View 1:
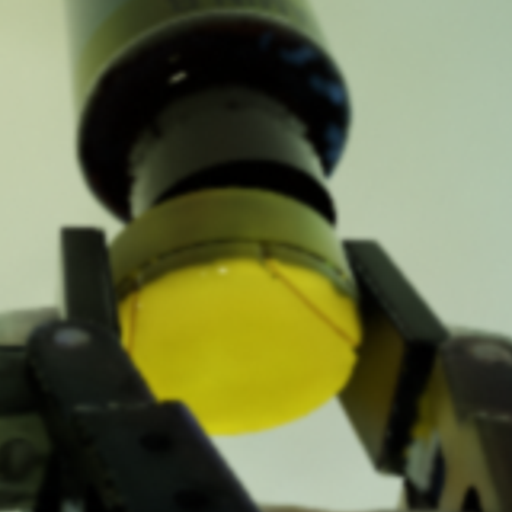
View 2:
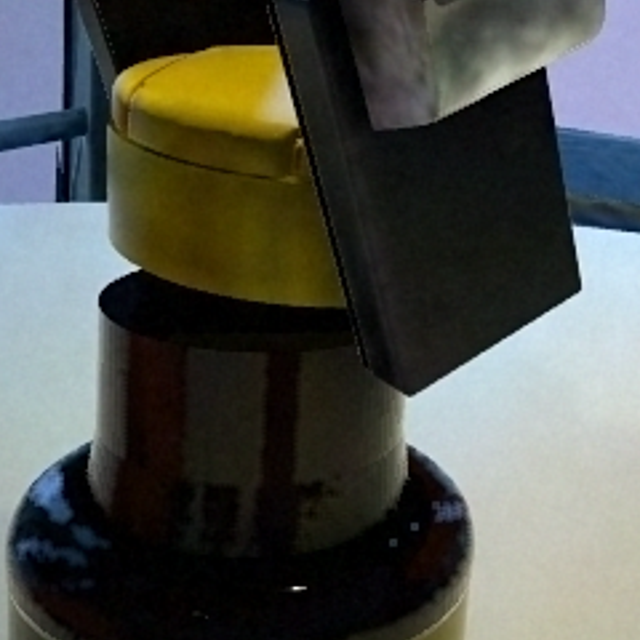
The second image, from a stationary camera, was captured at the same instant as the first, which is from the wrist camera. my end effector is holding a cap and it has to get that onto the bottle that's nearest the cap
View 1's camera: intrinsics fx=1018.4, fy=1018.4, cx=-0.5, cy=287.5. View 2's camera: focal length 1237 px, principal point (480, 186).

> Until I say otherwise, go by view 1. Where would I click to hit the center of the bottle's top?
(235, 235)
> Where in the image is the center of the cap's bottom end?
(219, 281)
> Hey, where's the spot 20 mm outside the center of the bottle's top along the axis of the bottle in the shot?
(258, 327)
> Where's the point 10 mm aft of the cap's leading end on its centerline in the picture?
(225, 327)
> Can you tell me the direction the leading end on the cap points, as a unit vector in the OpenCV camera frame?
[0.05, -0.72, 0.69]
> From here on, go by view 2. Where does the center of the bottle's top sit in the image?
(259, 299)
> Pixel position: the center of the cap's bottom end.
(306, 237)
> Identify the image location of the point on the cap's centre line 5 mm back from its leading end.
(310, 190)
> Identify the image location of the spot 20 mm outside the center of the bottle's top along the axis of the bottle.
(267, 110)
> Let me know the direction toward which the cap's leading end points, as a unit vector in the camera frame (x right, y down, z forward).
[-0.12, 0.96, 0.26]
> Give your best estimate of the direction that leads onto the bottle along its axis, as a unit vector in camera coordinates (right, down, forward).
[-0.08, 0.97, 0.21]
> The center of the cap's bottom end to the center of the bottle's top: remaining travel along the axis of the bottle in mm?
7.2 mm
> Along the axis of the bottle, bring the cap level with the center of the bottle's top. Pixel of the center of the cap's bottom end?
(303, 303)
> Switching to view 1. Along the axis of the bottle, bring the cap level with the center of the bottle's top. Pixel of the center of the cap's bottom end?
(212, 250)
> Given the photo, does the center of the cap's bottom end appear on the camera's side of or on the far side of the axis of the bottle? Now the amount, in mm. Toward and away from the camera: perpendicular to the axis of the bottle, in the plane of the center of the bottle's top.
2.1 mm to the far side
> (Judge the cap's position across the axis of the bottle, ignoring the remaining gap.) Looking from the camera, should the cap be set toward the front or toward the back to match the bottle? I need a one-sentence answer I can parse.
It should be set toward the front.
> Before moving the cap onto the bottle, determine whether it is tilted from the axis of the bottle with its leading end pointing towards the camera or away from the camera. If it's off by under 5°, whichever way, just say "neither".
neither
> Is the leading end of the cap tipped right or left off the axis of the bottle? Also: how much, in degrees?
3° right
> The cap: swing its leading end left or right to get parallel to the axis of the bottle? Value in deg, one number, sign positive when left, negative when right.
3
